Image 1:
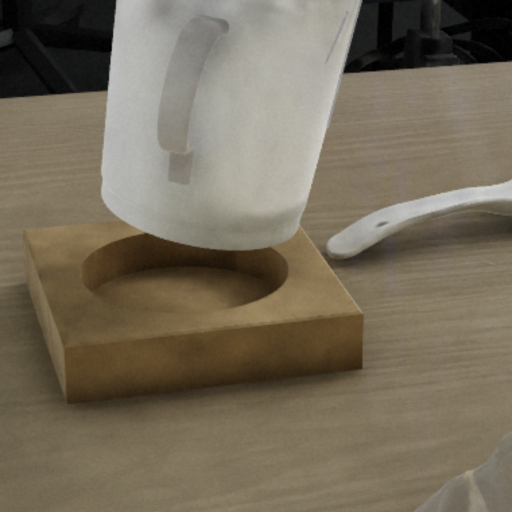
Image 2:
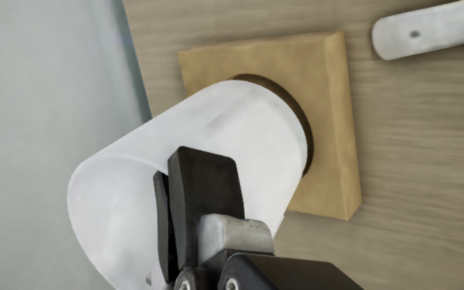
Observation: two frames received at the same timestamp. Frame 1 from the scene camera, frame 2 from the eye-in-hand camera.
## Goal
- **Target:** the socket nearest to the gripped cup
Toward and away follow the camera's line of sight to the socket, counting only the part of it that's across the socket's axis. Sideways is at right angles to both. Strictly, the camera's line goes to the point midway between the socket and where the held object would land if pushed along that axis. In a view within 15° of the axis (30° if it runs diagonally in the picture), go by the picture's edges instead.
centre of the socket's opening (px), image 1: (184, 269)
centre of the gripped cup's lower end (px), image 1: (200, 207)
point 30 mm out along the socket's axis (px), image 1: (182, 183)
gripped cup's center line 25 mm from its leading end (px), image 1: (213, 135)
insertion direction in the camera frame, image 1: [-0.01, 0.90, 0.43]
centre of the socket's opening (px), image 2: (257, 133)
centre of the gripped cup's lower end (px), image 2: (245, 140)
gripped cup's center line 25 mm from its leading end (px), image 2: (222, 164)
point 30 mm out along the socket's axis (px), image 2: (223, 156)
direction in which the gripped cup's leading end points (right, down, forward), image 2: [0.43, -0.44, 0.78]
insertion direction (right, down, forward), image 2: [0.59, -0.39, 0.71]
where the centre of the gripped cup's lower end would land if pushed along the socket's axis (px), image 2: (265, 126)
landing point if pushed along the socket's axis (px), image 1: (201, 262)

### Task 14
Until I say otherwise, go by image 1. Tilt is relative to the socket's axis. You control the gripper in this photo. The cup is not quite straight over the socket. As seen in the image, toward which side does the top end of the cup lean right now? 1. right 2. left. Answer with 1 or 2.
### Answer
1

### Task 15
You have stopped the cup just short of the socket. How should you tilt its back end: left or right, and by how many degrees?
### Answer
Left, 10°

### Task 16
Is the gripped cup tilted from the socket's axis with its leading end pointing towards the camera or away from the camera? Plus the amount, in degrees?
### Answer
1 deg away

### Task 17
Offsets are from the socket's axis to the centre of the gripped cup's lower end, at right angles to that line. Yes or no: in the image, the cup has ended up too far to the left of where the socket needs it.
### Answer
No

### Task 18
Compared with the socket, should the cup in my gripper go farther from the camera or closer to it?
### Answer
It should go closer to the camera.
